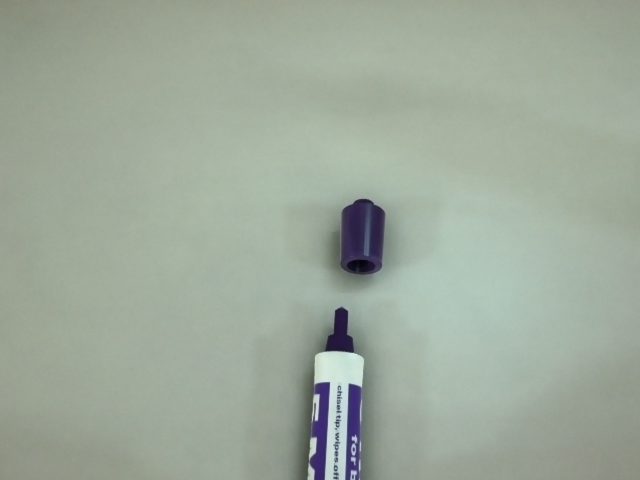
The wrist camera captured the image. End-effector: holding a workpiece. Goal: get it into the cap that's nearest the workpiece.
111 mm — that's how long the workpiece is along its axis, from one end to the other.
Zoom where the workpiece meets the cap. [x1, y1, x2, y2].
[250, 230, 420, 400]
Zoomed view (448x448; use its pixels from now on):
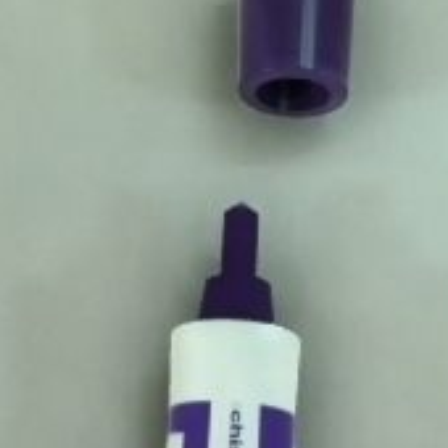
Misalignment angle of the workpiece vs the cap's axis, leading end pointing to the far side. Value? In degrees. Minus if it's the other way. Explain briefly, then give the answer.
If it were straight, the workpiece would be seen about 69° from end-on
It's seen about 69° from end-on
Its tail end leans 69 - 69 = 0°
=> 0
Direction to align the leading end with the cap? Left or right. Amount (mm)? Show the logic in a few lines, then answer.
Leading end at (241, 200), cap at (292, 95)
Gap along the axis ≈ 17.3 mm
Pushed straight in, it lands at (248, 90)
Its miss has a component of 44.2 px left
Scale that way ≈ 6.75 px/mm
Offset = 44.2 / 6.75 = 6.5 mm
=> Right, 6.5 mm
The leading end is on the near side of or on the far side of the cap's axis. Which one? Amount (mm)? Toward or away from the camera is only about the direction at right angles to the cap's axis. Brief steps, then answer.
Leading end at (241, 200), cap at (292, 95)
Gap along the axis ≈ 17.3 mm
Pushed straight in, it lands at (248, 90)
Its miss has a component of 1.9 px to the near side
Scale that way ≈ 2.98 px/mm
Offset = 1.9 / 2.98 = 0.6 mm
=> Near side, 0.6 mm
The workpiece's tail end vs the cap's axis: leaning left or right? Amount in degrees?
Right, 1°
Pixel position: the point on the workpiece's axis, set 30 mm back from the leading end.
(231, 421)
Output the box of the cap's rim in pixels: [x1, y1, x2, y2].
[254, 77, 330, 111]
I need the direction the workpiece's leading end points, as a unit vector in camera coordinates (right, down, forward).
[0.07, -0.87, 0.49]
